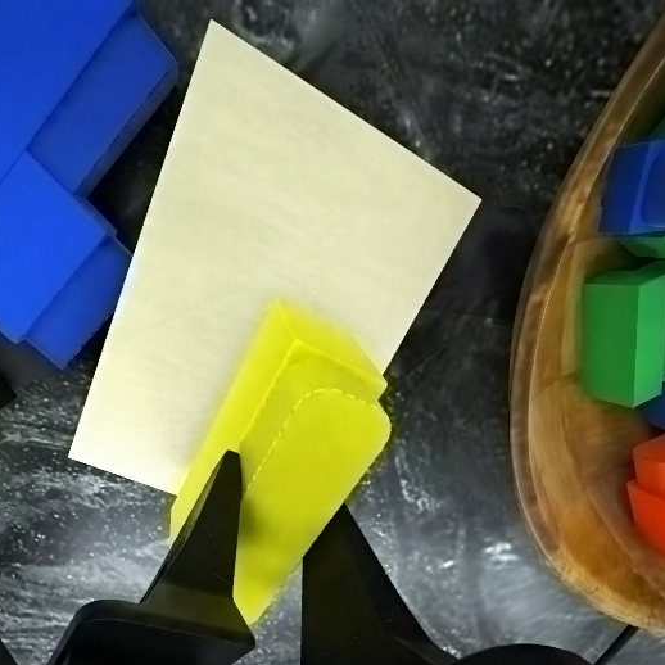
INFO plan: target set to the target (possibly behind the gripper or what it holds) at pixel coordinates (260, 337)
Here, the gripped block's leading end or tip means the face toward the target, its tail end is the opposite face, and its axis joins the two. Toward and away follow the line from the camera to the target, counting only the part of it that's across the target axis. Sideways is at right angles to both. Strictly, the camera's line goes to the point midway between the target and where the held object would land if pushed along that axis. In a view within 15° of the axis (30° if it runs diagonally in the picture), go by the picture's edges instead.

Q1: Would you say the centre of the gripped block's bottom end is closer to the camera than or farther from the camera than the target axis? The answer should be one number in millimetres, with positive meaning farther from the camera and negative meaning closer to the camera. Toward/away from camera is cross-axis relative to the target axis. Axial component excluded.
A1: 25.9
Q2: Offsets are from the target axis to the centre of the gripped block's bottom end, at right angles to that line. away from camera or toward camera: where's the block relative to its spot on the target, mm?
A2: away from camera, 25.9 mm
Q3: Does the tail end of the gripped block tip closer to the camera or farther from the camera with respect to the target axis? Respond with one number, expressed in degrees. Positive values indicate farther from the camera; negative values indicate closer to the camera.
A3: 8
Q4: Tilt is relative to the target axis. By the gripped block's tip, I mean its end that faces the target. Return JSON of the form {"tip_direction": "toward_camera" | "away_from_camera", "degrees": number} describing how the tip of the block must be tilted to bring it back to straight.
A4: {"tip_direction": "away_from_camera", "degrees": 8}
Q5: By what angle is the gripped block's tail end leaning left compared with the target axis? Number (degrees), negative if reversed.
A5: 4
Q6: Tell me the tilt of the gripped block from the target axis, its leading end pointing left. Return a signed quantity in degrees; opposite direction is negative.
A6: -4
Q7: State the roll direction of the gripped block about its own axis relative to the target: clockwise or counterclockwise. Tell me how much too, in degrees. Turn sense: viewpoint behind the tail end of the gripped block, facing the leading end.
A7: 1 degree clockwise
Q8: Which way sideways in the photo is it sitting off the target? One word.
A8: left
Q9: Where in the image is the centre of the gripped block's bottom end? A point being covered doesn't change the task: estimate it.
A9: (253, 431)
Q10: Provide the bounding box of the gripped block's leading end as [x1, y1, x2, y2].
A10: [170, 297, 355, 530]
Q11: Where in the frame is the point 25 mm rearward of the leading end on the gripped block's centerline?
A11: (261, 468)
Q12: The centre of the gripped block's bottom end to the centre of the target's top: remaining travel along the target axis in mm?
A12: Can't tell exactly when looking along the axis: probably 16 to 38 mm. A look from the side would help.
